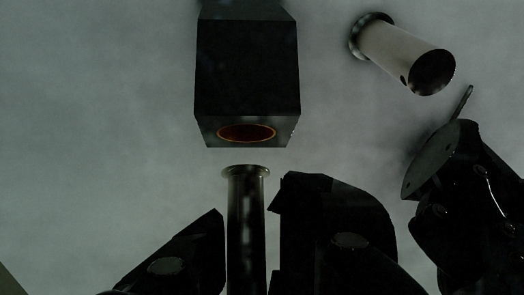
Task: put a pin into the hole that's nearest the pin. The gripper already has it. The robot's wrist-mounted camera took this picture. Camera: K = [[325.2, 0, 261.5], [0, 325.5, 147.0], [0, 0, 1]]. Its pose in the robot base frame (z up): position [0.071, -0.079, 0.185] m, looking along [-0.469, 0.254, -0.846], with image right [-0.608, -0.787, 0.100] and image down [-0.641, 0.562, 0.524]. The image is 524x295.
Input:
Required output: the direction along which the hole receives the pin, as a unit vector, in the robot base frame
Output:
[0.50, -0.46, -0.74]
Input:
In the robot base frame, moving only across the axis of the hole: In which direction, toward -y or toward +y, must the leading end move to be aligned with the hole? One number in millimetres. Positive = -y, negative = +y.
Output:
1
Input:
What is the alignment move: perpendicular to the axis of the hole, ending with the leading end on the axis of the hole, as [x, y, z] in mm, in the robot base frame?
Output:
[0.8, -1.0, 1.2]
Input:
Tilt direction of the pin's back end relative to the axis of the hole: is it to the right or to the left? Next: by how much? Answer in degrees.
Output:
0 degrees
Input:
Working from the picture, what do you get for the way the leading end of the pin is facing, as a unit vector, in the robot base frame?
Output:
[0.46, -0.42, -0.78]
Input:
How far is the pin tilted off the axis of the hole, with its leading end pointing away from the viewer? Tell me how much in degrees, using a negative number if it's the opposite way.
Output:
4
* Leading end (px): [245, 170]
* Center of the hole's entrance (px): [246, 133]
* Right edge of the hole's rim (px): [273, 133]
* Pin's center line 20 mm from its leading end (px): [246, 223]
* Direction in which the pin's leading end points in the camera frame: [-0.03, -0.94, 0.33]
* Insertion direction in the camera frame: [-0.02, -0.96, 0.27]
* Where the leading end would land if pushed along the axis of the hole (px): [245, 135]
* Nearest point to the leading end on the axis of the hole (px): [246, 169]
